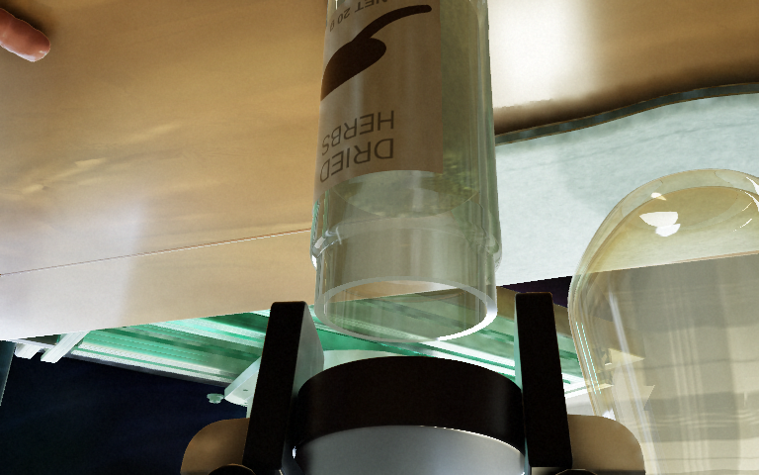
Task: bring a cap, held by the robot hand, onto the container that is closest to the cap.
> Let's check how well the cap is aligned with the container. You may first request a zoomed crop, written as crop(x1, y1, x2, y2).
crop(180, 75, 580, 475)
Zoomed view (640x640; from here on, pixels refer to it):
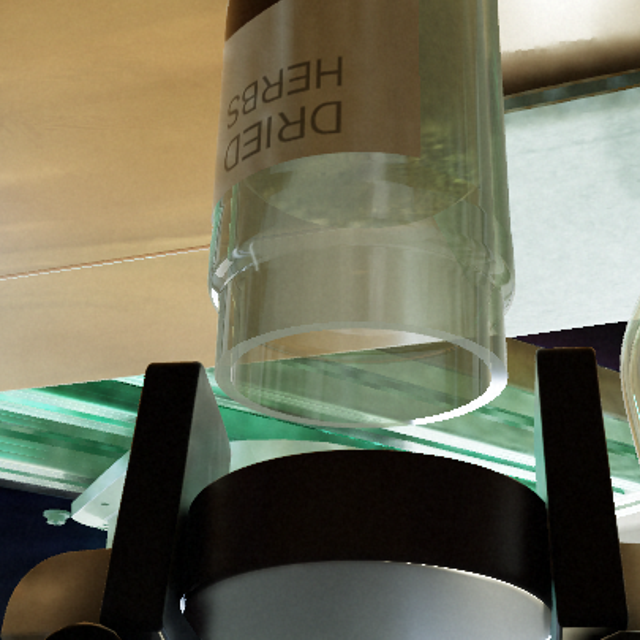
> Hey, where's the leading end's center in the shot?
(369, 526)
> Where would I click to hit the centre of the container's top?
(360, 380)
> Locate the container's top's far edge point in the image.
(360, 428)
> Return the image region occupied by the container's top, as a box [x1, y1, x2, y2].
[215, 322, 506, 427]
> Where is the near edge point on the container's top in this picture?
(359, 320)
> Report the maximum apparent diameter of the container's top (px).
291
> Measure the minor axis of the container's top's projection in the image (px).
105
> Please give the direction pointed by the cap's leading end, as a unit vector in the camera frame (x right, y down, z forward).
[0.03, -0.82, 0.57]
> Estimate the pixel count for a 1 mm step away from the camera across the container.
2.7
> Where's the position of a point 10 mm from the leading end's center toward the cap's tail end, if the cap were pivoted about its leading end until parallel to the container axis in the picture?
(369, 611)
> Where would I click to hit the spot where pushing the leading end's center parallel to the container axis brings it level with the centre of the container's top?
(370, 371)
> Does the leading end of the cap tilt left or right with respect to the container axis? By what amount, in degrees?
0.5 deg right
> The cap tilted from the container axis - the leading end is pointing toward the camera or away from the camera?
away
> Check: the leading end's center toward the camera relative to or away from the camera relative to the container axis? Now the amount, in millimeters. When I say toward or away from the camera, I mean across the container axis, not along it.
3.3 mm toward
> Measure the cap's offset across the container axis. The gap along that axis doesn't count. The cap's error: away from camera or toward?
Toward the camera.
